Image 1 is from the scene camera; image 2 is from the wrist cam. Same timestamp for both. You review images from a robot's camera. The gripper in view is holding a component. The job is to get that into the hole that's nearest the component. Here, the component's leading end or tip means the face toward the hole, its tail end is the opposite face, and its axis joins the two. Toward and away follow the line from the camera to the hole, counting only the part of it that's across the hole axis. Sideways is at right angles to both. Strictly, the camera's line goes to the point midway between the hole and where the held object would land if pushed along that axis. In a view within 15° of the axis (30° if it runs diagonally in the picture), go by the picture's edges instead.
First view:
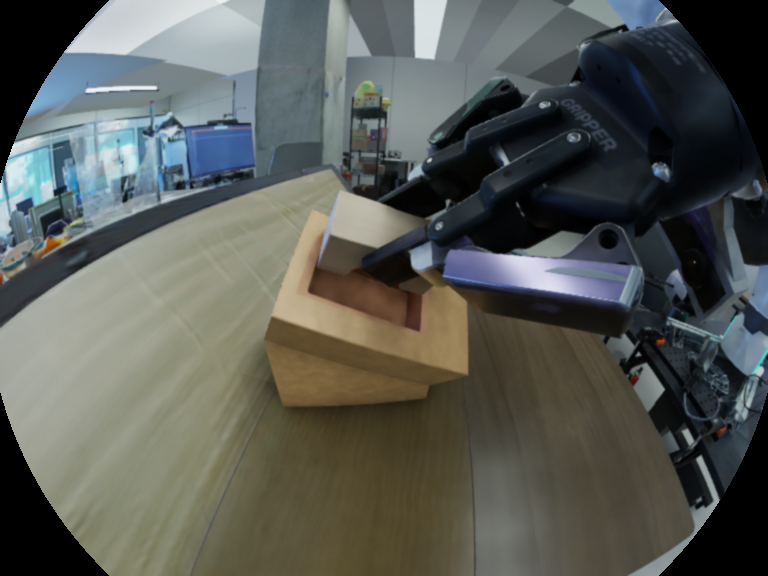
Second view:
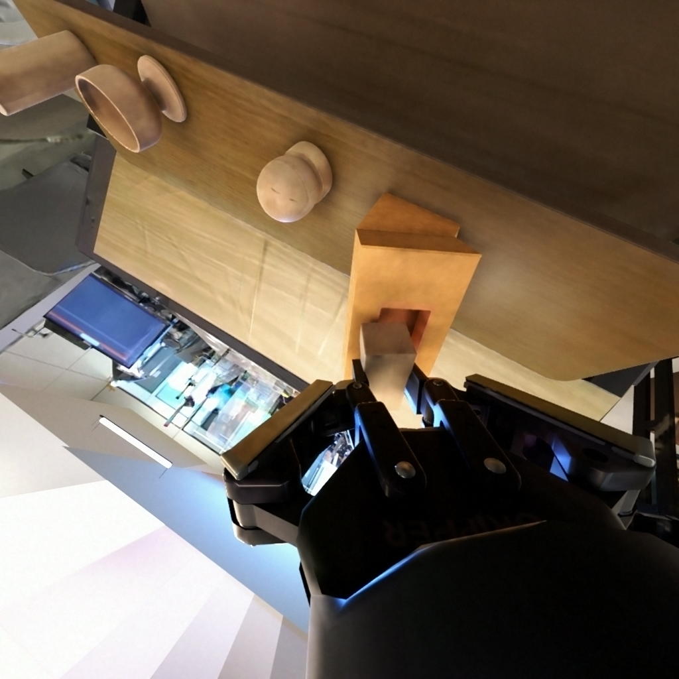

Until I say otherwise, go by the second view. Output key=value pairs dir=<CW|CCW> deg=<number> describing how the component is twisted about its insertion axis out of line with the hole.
dir=CCW deg=5
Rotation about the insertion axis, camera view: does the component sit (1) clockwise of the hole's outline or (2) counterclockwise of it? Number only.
2
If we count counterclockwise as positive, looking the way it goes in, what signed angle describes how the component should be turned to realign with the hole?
-5°
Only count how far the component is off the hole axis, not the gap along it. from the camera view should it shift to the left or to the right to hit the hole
to the right
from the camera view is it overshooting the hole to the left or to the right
to the left
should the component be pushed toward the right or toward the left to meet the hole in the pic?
toward the right
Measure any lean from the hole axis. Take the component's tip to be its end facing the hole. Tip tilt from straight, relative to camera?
6° toward the camera.
